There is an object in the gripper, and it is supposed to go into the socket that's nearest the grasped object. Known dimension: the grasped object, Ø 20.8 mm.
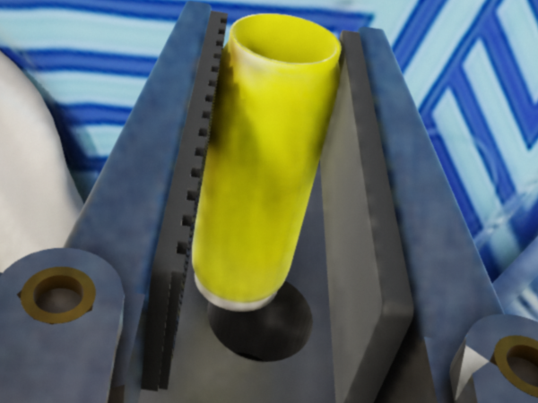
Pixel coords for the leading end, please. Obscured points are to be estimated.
(236,278)
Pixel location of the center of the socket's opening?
(260,314)
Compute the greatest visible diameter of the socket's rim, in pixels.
107 px
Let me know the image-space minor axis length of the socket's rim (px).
87 px
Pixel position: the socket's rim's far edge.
(268,273)
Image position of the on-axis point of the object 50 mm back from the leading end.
(277,76)
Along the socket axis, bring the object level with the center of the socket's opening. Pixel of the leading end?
(231,304)
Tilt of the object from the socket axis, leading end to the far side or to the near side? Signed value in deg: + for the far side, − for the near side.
-4
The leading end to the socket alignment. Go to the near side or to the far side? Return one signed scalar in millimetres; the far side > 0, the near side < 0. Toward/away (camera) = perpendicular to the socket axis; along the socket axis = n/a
-0.5
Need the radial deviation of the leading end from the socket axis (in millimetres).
6.8 mm
